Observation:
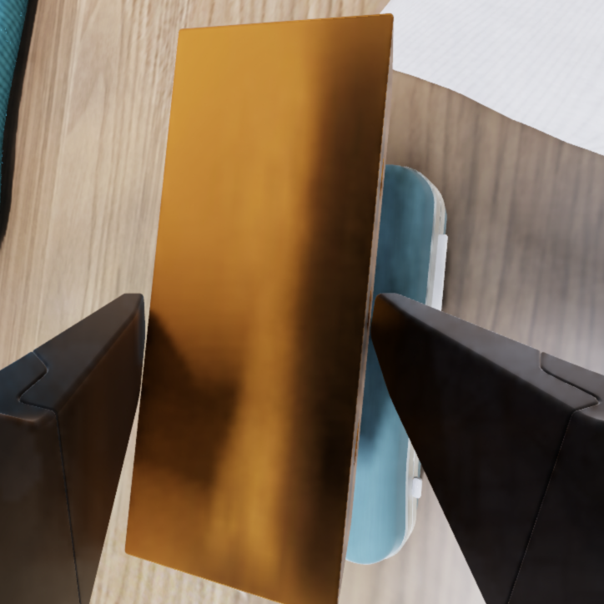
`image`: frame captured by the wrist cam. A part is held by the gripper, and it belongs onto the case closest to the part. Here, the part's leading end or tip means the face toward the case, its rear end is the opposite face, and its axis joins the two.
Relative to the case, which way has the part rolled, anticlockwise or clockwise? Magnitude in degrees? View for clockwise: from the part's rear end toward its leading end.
Anticlockwise, 0.1°
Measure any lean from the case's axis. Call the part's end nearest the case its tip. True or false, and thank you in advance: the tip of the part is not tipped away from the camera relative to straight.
False
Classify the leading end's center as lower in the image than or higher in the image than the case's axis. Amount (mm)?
Higher, 12.6 mm
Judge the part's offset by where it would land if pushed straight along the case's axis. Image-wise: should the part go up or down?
Down
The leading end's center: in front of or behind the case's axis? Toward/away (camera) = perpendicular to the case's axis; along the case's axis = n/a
In front
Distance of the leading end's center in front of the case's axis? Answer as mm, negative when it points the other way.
18.5
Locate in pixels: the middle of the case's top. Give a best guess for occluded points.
[274, 342]
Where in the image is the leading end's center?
[288, 297]
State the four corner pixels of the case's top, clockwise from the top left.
[203, 178], [406, 172], [368, 559], [168, 479]
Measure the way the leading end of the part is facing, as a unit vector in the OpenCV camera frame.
[0.35, 0.05, 0.94]
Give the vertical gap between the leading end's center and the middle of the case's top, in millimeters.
28.6 mm
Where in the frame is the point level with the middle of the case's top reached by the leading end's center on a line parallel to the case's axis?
[330, 301]
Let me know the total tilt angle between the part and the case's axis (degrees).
15.3°
